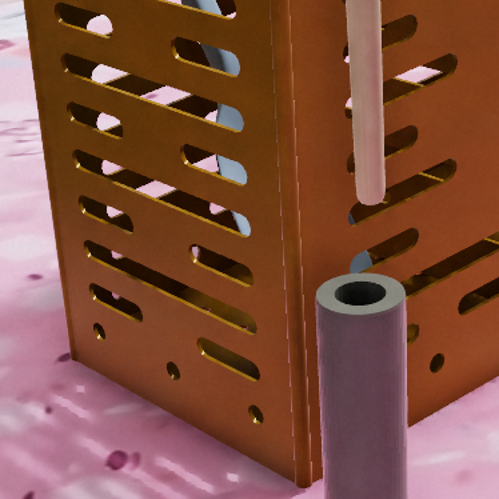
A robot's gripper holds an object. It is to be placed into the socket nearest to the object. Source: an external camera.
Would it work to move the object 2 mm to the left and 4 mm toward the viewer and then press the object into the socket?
No. That move goes the wrong way. Swing the object's top 4° away from the viewer, pivoting on its lower end. Move the object 2 mm to the left and 4 mm away from the viewer. Then guide it straight in.
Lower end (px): (371, 200)
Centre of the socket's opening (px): (360, 293)
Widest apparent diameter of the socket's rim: 52 px
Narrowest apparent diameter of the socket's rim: 24 px
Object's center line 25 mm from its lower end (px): (365, 58)
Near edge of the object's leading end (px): (371, 207)
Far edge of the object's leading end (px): (370, 194)
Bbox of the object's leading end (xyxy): [357, 194, 385, 207]
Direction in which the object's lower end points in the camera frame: [0.16, 0.81, 0.56]
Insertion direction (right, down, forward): [0.13, 0.85, 0.50]
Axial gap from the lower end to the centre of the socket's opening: 19 mm
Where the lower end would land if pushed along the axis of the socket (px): (373, 302)
